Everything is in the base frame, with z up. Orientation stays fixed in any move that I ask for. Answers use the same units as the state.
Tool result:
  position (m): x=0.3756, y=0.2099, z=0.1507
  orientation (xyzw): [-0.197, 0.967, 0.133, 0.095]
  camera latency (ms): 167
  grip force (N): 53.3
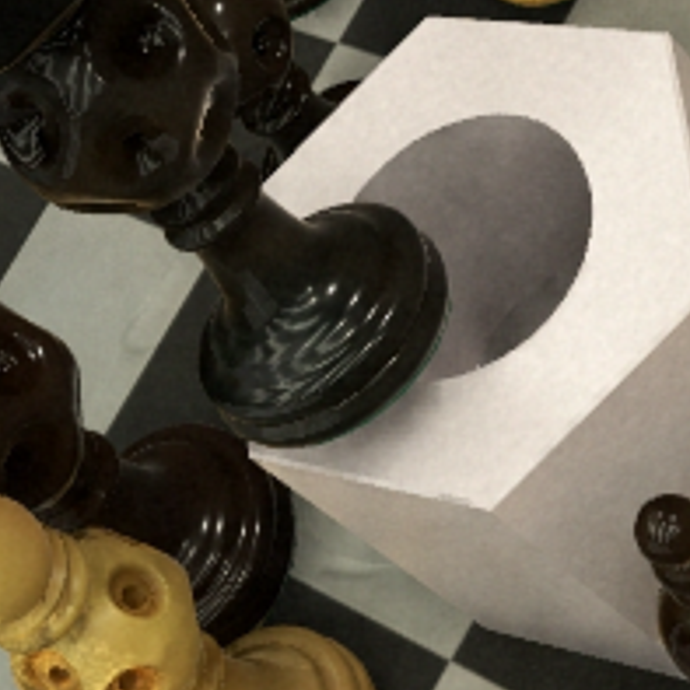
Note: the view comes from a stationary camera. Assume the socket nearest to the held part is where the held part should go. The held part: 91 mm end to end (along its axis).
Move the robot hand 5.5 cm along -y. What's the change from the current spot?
x=0.0000, y=-0.0550, z=0.0000
